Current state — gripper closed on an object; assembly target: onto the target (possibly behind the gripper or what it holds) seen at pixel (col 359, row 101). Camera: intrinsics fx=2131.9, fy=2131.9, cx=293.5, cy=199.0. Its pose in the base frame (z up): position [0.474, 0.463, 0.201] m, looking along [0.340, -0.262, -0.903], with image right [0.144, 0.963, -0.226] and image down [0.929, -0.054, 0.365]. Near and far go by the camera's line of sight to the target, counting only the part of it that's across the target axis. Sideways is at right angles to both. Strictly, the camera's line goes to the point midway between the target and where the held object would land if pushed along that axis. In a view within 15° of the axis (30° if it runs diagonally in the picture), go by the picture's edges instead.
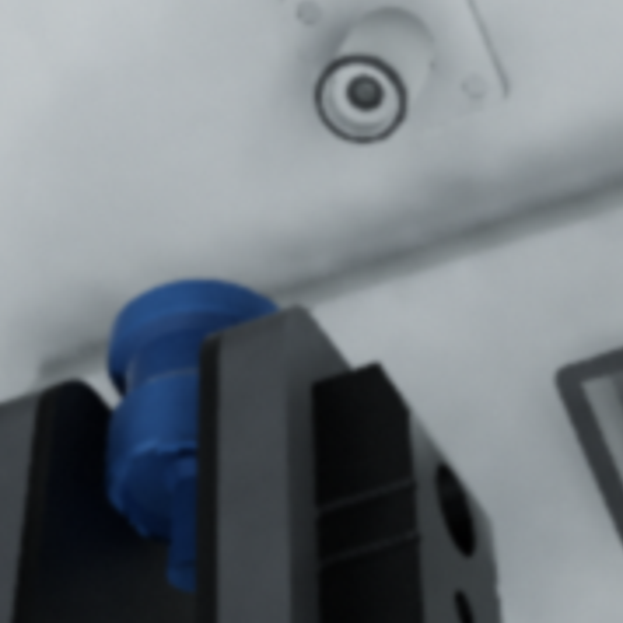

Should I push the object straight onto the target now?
Not yet. Swing the object's rear end 21° to the left and 15° toward the viewer, pivoting on its leading end. Move the object 1 mm to the right and 9 mm toward the viewer. Then guide it straight on.

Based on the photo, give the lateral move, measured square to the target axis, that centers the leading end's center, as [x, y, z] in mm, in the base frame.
[-7.0, 6.3, 0.0]

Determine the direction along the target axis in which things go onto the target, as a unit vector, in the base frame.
[0.00, 0.00, -1.00]

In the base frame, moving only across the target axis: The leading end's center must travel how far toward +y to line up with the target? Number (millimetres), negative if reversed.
6

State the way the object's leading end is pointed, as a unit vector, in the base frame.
[-0.41, -0.14, -0.90]

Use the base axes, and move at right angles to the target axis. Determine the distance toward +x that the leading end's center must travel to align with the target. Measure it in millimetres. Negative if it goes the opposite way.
-7

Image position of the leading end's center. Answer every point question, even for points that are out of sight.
(202, 338)

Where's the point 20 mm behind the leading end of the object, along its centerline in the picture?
(192, 553)

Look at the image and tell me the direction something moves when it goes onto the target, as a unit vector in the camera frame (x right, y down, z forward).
[0.23, -0.37, 0.90]

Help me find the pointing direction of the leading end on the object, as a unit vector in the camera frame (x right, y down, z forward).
[0.01, -0.70, 0.71]

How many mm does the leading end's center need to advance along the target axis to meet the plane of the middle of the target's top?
35 mm

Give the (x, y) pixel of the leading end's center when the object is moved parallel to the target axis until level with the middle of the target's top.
(303, 177)

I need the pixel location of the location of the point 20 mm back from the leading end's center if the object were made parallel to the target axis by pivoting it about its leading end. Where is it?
(125, 463)
